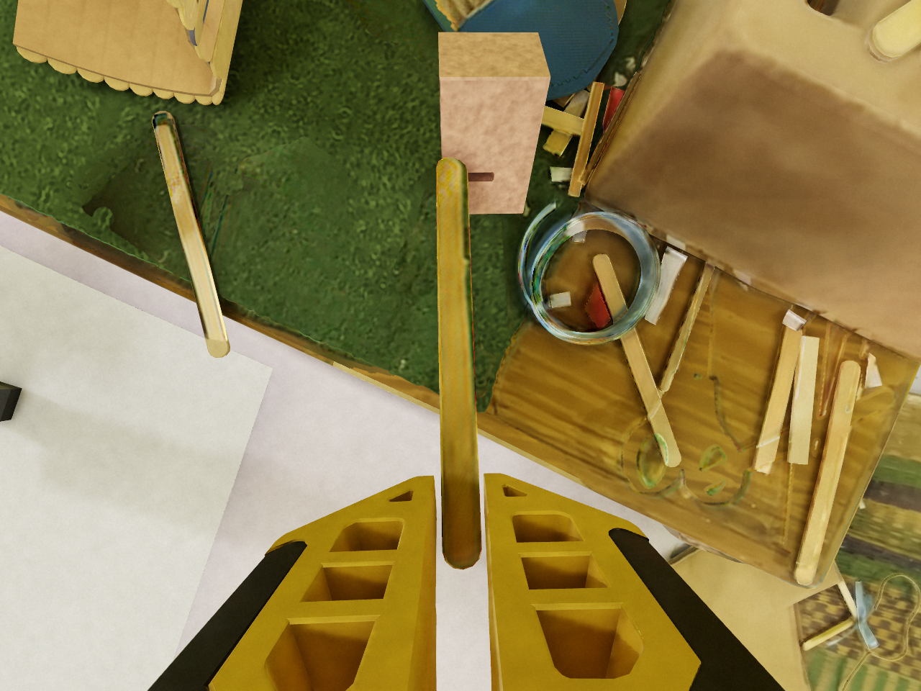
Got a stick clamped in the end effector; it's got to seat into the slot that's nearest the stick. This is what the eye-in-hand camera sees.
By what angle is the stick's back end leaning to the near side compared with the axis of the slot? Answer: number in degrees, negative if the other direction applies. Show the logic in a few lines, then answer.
If it were straight, the stick would be seen about 35° from end-on
It's seen about 51° from end-on
Its back end leans 51 - 35 = 16° to the far side, so its leading end points to the near side
=> -16

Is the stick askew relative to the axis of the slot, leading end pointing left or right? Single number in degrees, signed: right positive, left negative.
2

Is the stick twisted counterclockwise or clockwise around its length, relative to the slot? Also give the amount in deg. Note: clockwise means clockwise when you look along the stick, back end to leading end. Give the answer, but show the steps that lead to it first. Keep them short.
Across its leading end, its midline runs from (440, 156) to (462, 160)
Matched to the slot, that would run from (440, 158) to (463, 158)
So it's rolled about 12° clockwise
=> 12 deg clockwise

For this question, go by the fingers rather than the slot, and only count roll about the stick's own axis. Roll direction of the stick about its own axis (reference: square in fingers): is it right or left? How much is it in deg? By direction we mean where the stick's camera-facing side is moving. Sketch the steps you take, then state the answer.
Across its leading end, its midline runs from (440, 156) to (462, 160)
Square in the fingers, that would run from (440, 158) to (463, 158)
So it's rolled about 14° right
=> 14 deg right

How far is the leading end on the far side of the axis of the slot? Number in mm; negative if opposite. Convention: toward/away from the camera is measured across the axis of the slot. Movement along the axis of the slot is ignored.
-9.6

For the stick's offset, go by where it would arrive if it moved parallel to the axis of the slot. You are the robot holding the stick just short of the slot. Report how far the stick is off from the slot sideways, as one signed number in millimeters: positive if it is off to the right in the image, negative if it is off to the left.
-7.6 mm

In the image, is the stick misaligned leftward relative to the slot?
Yes

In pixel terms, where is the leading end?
(451, 158)

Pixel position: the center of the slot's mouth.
(476, 177)

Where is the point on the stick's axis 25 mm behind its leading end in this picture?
(453, 232)

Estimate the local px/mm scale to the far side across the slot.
2.6

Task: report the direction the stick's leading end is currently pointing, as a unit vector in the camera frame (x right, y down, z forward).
[-0.03, -0.97, 0.23]

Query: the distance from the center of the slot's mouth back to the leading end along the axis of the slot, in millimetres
2.8

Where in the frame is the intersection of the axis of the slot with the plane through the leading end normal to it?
(477, 182)

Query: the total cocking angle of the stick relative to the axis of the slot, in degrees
16
